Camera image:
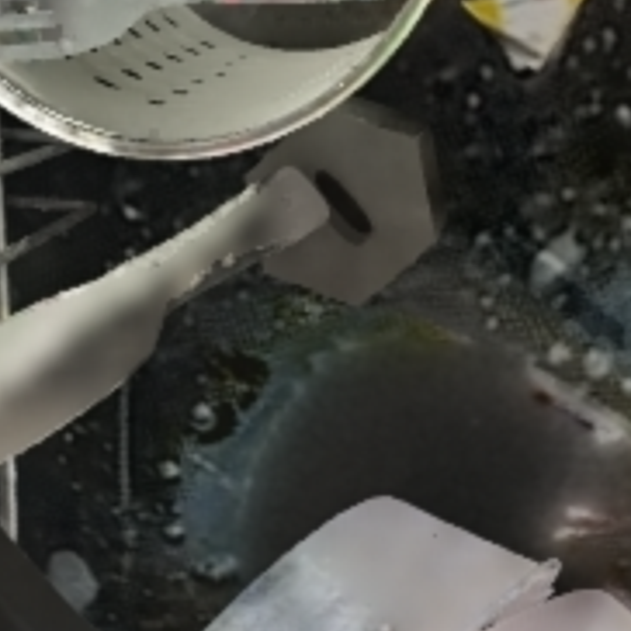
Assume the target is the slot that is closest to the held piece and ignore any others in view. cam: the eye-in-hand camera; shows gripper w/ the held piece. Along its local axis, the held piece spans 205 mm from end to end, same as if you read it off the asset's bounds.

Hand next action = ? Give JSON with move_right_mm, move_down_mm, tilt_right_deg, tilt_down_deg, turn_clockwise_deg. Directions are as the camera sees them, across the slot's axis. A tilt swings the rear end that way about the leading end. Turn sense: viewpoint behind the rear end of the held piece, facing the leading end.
{"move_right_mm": 5.8, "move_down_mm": 7.2, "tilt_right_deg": 3, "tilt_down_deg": 2, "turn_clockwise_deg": 0}
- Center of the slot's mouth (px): (339, 208)
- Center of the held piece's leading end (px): (311, 189)
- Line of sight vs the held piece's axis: 18°
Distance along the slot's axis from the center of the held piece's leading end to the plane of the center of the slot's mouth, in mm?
Unclear at this size: roughly 0 to 28 mm. A closer look would settle it.
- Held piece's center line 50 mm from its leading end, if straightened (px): (264, 239)
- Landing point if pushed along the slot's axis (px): (319, 180)
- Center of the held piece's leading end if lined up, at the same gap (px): (331, 218)
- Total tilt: 4°
